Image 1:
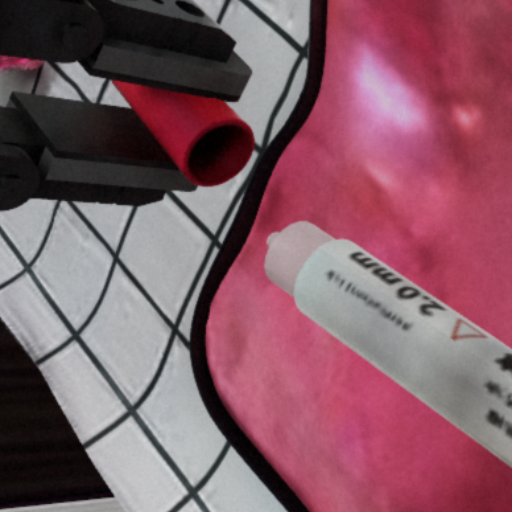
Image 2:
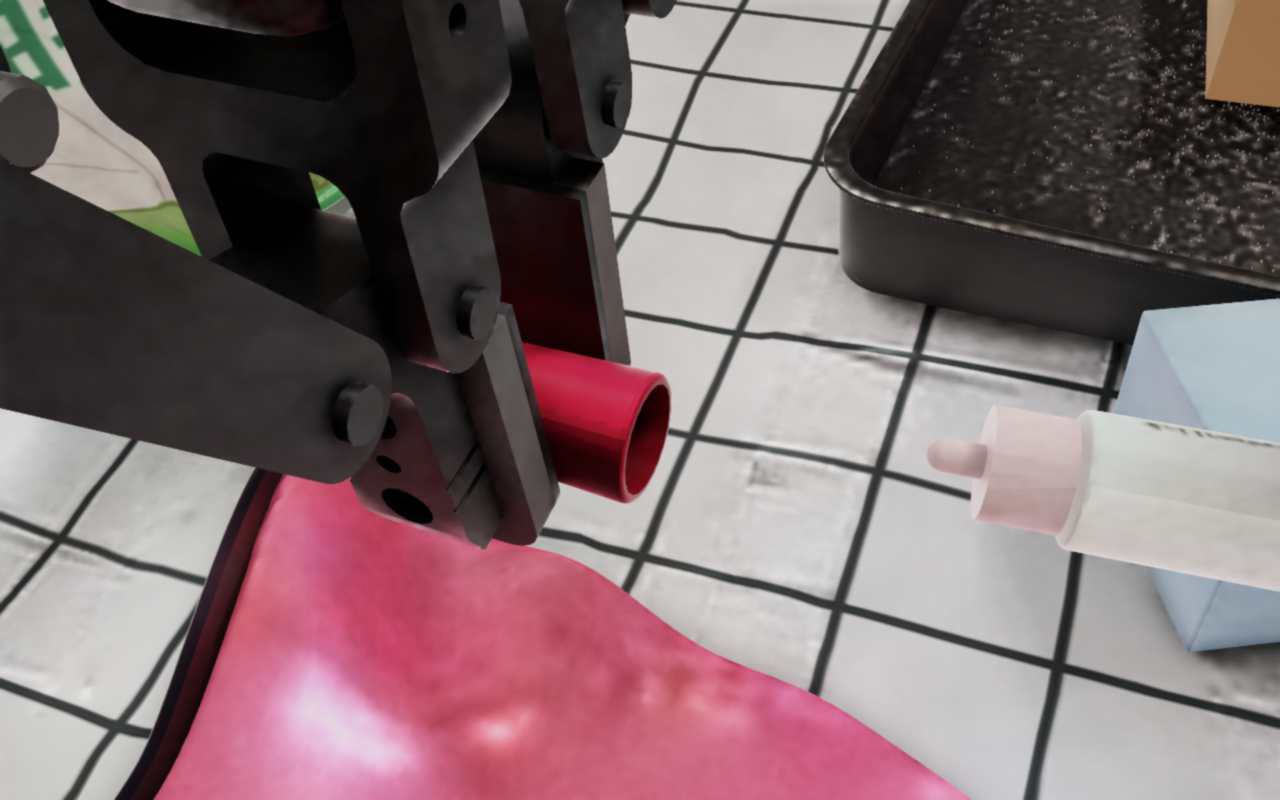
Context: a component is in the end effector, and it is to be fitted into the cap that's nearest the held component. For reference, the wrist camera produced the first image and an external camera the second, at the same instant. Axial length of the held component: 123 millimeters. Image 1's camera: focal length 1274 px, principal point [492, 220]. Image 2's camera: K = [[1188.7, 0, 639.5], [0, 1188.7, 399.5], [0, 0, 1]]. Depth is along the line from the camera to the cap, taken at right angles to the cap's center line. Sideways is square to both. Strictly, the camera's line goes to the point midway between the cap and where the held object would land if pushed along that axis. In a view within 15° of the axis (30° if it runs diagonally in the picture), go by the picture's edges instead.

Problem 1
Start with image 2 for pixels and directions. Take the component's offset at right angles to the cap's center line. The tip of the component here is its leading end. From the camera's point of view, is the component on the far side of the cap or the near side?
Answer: The near side
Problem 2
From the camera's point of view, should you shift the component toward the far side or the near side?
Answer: The far side
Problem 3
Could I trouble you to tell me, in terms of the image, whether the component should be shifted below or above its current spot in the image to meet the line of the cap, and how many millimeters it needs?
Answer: Below, 7 mm
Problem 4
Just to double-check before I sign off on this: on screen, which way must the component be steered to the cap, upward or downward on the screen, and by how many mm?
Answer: Downward, 7 mm
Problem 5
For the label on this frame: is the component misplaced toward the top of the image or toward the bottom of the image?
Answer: Top
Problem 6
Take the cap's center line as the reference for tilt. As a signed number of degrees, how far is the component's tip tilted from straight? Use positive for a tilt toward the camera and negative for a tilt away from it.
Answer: +9°
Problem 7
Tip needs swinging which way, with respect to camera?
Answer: Away from the camera.
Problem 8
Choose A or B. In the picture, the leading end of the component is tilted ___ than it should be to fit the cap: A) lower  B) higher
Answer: A
